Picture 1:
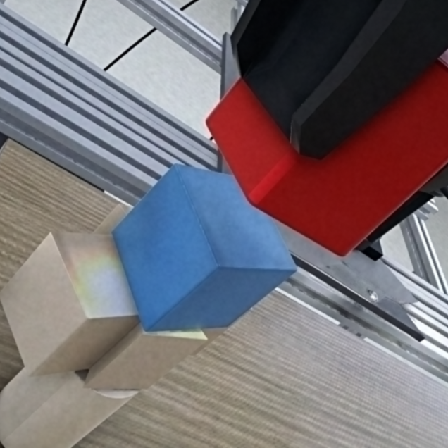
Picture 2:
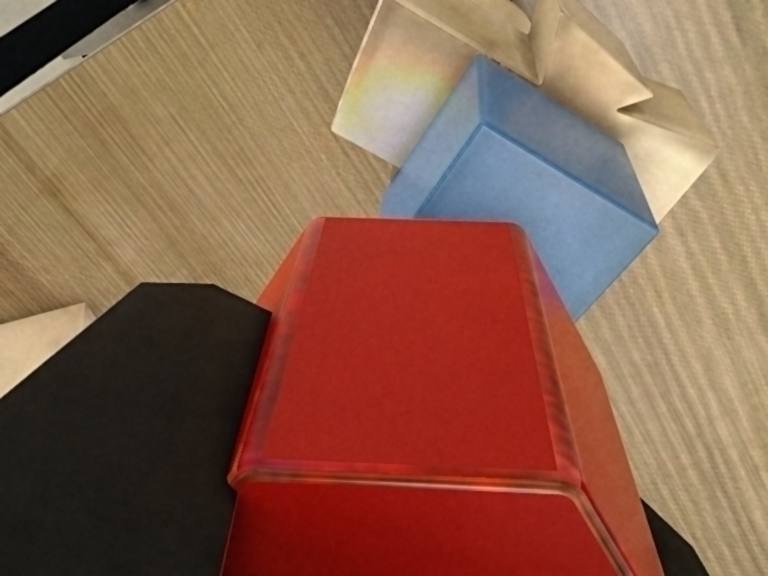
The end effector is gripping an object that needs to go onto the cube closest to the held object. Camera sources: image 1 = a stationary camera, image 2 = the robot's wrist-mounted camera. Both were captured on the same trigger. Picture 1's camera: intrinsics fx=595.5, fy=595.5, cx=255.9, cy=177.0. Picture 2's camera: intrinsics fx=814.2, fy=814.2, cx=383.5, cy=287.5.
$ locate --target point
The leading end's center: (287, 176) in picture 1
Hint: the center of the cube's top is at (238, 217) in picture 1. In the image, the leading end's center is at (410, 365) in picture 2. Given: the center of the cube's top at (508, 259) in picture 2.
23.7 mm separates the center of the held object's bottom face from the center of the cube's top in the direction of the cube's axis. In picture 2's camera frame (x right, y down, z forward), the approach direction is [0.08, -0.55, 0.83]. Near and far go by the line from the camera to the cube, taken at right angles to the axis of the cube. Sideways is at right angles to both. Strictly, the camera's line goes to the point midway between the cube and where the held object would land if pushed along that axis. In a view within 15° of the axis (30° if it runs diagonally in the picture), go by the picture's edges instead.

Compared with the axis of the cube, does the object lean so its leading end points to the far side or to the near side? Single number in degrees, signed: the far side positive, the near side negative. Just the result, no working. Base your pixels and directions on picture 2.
+4
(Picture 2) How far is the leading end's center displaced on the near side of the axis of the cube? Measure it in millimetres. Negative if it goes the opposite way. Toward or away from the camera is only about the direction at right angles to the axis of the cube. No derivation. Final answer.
-0.4
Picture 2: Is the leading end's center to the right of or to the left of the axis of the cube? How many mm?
12.7 mm left
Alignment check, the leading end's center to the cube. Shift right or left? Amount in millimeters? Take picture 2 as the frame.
12.7 mm right
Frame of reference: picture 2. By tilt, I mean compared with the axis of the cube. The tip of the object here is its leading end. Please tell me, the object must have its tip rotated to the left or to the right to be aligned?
To the right.
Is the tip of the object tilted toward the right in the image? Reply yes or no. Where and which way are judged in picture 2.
no
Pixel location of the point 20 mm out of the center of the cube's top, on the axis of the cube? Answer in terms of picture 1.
(291, 168)
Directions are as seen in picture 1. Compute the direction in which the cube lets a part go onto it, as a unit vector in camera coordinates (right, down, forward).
[-0.64, 0.62, 0.45]
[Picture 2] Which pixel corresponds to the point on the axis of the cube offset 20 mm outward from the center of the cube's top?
(515, 344)
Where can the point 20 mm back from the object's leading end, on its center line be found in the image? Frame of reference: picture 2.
(406, 482)
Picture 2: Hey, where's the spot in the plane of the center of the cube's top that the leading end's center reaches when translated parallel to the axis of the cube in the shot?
(419, 262)
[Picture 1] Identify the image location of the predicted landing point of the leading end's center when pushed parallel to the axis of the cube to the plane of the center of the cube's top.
(220, 238)
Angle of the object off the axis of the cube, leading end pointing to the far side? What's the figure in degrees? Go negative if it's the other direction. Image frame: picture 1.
-2
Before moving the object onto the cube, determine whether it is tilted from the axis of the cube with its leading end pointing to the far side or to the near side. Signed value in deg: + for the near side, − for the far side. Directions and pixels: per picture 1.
+2
